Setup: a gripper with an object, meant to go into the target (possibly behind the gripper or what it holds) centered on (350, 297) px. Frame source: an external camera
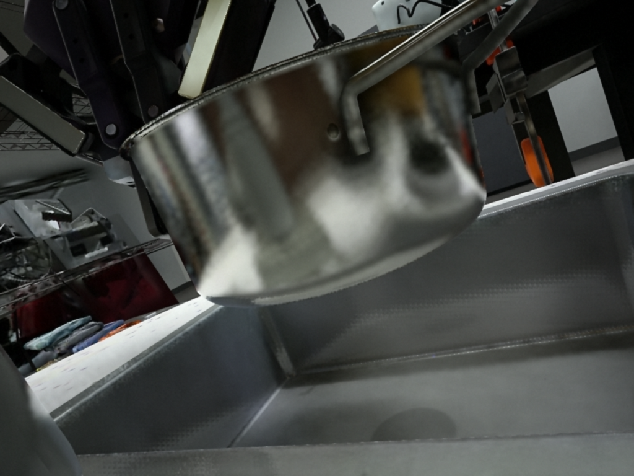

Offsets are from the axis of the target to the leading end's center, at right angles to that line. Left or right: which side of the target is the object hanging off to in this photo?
right
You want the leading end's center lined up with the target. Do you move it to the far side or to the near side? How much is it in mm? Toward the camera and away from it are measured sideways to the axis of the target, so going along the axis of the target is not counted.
10.3 mm to the near side
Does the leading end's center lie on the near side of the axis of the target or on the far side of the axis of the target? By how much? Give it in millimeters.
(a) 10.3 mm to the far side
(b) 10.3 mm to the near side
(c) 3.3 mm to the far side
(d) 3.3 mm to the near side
a
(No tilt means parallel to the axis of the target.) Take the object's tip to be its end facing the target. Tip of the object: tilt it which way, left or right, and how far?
3.2° to the right
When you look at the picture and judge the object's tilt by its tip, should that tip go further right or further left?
The tip should go further right.
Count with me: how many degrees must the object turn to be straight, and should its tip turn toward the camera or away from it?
4.2 degrees, toward the camera.
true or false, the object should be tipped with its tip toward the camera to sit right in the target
true
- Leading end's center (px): (340, 251)
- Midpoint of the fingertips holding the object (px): (182, 231)
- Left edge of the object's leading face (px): (223, 291)
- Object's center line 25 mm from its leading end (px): (321, 194)
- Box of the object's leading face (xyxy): [221, 208, 471, 311]
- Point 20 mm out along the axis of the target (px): (332, 251)
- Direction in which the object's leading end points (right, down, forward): [0.32, 0.93, 0.18]
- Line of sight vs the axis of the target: 73.8 degrees
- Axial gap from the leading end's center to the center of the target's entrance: 17.1 mm
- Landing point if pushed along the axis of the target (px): (355, 288)
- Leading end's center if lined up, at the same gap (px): (334, 258)
